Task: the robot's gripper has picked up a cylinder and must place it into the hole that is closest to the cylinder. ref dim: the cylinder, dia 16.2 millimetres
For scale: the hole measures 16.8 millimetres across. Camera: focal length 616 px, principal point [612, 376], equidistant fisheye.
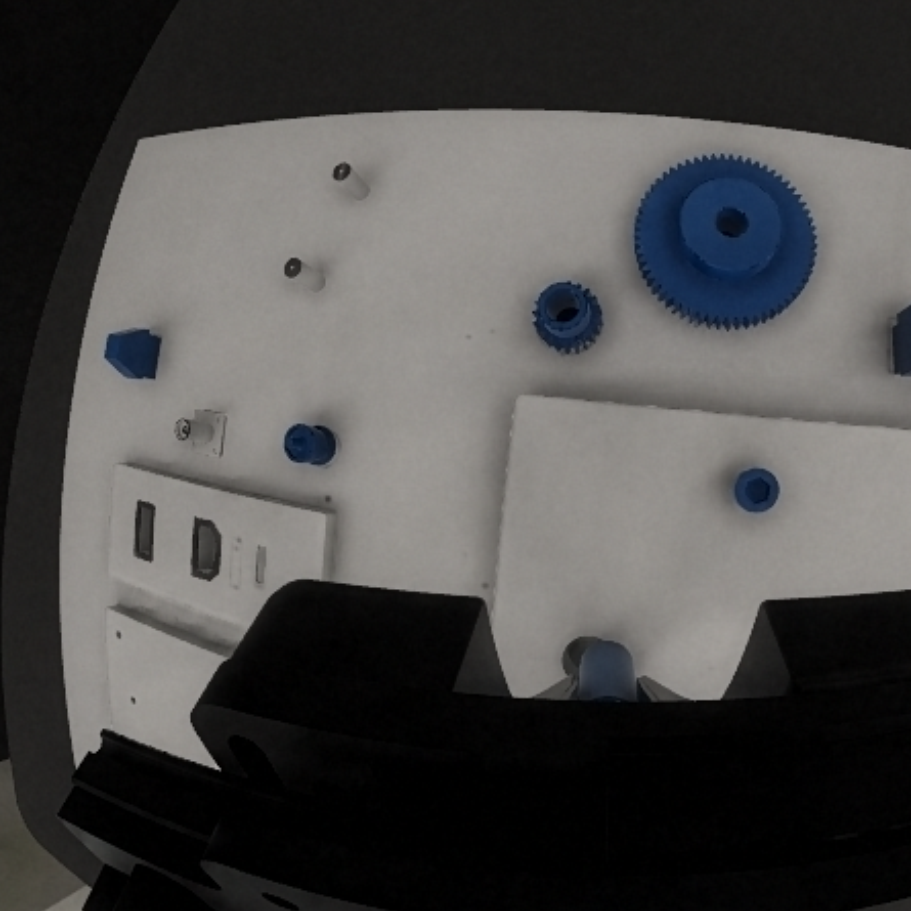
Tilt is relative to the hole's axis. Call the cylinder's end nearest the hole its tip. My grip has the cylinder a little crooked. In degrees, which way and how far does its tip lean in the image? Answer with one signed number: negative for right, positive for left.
4°

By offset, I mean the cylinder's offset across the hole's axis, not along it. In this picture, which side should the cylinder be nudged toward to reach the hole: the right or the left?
It should be nudged toward the left.

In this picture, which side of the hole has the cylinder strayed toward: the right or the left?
It has strayed toward the right.

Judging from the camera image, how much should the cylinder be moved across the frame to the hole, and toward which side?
5.6 mm toward the left
